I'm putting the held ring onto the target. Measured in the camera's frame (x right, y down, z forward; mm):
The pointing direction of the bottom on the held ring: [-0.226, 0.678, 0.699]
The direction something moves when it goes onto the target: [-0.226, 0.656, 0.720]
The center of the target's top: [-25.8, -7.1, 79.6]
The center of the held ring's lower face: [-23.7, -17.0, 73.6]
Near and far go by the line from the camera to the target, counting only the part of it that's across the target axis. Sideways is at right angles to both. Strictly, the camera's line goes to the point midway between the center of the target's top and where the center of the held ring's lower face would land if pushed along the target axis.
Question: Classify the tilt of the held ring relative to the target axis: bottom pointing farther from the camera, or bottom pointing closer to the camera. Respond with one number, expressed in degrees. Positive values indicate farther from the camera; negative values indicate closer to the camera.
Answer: -1.8
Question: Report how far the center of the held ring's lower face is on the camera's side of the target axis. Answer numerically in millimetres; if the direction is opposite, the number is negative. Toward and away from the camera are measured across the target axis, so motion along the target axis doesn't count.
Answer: -3
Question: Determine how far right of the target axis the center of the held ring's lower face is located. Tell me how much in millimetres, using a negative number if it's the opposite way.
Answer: 0
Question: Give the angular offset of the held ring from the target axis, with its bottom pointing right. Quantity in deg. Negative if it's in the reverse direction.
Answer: -0.4
